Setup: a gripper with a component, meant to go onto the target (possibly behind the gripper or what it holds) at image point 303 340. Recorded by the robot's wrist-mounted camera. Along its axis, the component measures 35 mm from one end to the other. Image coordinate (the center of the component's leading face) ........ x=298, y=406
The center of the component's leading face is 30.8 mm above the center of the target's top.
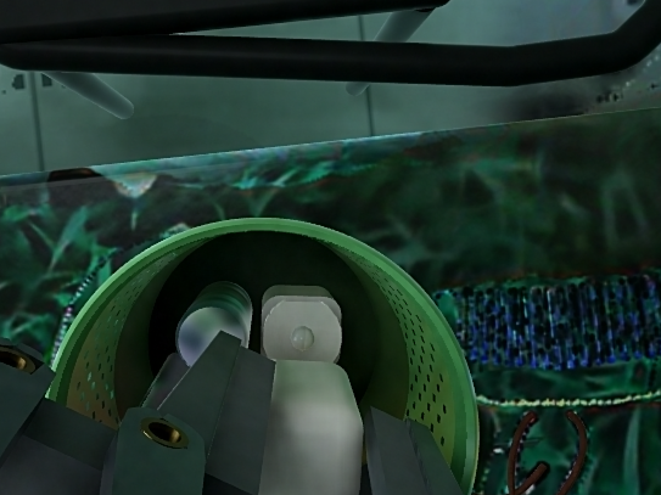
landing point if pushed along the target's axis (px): x=293, y=376
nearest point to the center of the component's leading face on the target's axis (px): x=309, y=363
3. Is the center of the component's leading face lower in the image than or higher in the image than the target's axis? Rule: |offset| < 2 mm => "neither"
lower
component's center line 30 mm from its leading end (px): x=301, y=452
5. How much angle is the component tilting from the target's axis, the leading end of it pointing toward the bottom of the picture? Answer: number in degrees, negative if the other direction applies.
-2
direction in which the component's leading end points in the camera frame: [0.00, -0.04, 1.00]
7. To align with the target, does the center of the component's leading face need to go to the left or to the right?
right
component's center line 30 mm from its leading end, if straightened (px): x=304, y=446
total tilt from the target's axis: 2°
